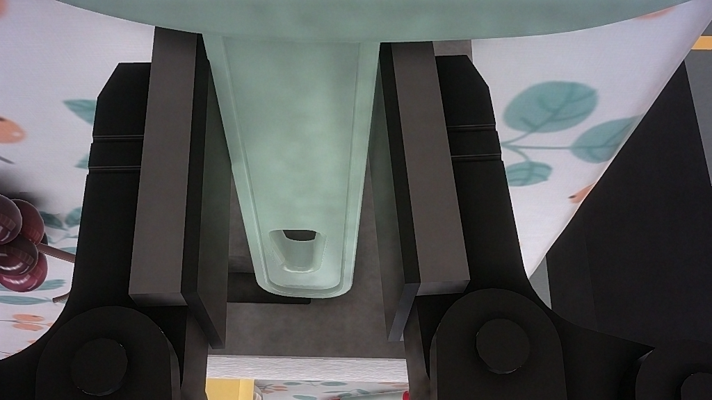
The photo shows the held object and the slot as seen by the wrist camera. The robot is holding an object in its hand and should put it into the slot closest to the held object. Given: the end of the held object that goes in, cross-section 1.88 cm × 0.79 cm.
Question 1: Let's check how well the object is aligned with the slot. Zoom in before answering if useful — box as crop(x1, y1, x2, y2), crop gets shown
crop(100, 40, 460, 400)
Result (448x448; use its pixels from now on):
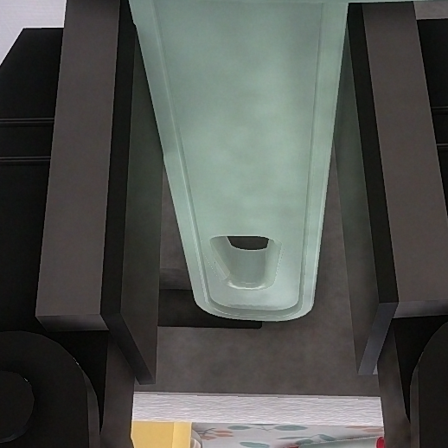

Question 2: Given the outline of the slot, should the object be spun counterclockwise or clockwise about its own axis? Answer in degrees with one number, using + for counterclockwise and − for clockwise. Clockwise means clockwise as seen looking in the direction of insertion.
1.5

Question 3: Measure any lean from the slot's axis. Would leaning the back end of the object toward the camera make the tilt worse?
No

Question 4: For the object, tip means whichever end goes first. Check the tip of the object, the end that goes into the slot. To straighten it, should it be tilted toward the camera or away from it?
Away from it

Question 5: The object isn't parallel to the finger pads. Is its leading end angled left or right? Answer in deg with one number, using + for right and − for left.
-1.8

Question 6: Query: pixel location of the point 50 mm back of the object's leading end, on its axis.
(258, 125)

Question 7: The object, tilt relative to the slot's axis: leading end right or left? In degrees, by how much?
left, 0.7 degrees

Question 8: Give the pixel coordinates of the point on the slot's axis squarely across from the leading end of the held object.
(199, 297)

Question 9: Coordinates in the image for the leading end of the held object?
(255, 299)

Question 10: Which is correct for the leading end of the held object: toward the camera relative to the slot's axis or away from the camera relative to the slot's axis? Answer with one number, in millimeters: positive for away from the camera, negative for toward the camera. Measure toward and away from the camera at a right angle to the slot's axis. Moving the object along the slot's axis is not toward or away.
-1.3

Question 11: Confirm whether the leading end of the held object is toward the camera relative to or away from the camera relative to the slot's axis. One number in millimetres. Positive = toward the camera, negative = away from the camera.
1.3

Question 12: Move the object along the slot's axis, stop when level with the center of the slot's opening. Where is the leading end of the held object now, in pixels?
(255, 300)

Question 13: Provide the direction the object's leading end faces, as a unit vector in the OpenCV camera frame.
[-0.07, 0.50, 0.86]

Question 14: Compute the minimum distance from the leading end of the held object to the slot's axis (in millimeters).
9.2 mm
